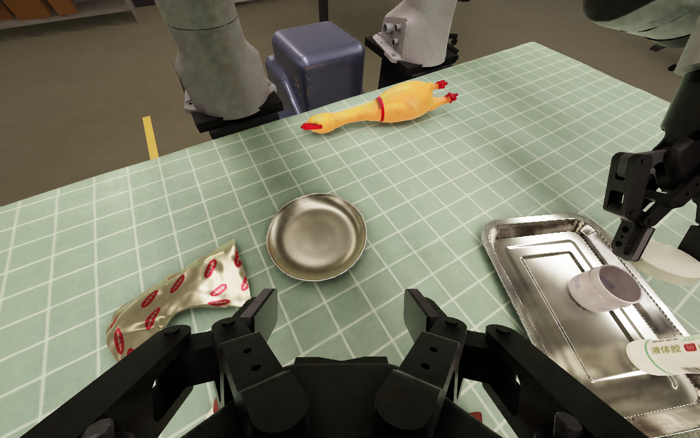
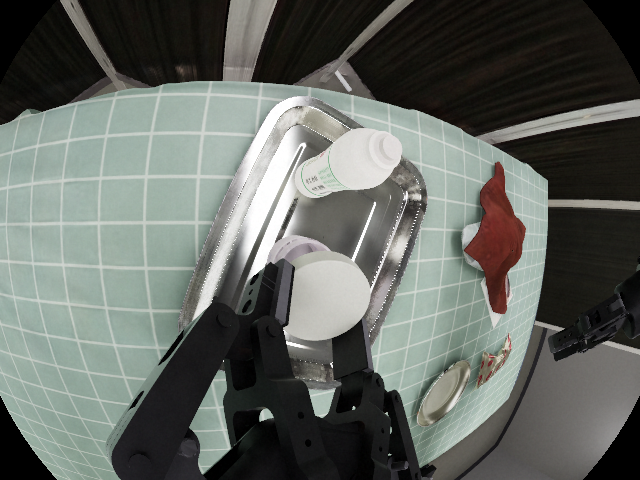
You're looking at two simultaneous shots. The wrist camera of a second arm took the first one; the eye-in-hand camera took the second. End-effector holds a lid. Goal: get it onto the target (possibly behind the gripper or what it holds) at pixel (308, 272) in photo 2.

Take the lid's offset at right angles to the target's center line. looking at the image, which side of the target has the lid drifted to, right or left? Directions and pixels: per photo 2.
left
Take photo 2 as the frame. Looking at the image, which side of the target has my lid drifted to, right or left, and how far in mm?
Left, 6.9 mm
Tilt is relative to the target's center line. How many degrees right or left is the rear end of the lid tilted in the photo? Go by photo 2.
8° left.
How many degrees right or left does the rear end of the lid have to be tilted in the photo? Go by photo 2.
8° right.
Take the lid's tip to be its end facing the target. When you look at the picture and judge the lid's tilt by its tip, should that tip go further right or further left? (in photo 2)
The tip should go further left.
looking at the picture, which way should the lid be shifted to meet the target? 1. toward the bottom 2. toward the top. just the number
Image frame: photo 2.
2
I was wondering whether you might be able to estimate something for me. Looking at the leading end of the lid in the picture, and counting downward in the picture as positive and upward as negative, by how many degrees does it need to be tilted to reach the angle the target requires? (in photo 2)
+17°
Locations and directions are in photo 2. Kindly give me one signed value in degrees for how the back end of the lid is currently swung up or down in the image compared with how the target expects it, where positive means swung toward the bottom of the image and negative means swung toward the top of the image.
+17°
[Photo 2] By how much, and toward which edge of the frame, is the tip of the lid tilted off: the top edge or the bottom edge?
17° toward the top edge
